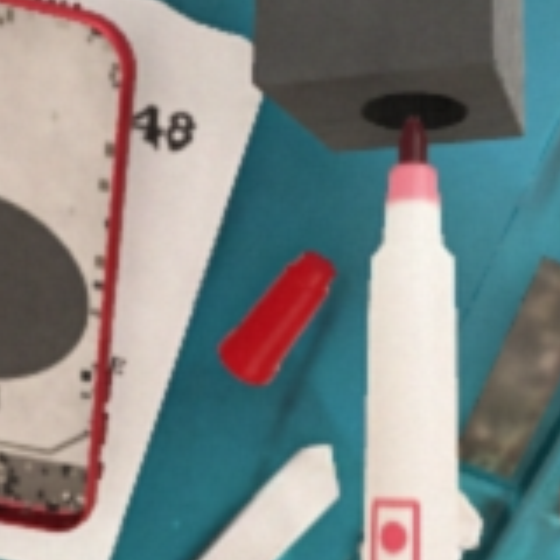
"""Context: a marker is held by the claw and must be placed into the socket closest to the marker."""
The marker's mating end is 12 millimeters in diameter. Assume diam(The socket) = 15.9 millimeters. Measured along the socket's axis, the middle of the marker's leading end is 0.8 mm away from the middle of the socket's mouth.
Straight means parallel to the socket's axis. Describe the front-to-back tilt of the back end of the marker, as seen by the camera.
Leaning toward the camera
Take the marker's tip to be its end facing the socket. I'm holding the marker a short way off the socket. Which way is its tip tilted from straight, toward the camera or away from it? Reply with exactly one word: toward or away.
away
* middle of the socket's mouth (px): [414, 112]
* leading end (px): [413, 117]
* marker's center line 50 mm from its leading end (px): [411, 465]
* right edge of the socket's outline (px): [468, 113]
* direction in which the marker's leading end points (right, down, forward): [0.00, -0.98, 0.22]
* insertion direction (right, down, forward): [0.00, -0.99, 0.15]
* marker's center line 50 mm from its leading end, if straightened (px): [411, 464]
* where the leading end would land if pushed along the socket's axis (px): [413, 111]
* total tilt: 4°
